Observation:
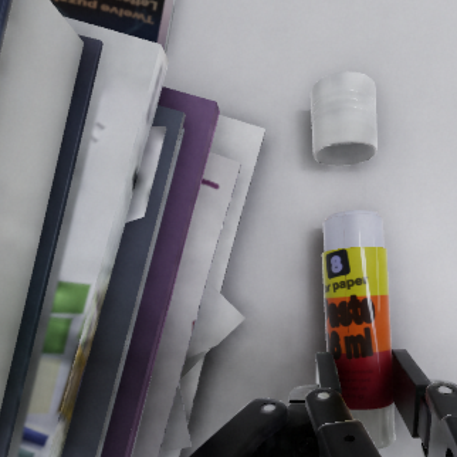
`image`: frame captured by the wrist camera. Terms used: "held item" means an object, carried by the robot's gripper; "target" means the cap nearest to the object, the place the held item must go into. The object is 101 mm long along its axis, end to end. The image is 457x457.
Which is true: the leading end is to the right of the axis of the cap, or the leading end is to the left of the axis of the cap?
right
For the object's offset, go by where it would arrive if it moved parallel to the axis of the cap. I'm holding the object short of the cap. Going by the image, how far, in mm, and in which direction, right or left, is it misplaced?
2.2 mm, right
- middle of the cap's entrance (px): (345, 154)
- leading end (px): (352, 216)
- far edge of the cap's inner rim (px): (345, 165)
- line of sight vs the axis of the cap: 69°
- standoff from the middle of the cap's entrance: 28.3 mm
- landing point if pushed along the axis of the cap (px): (349, 152)
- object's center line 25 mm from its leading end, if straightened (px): (354, 271)
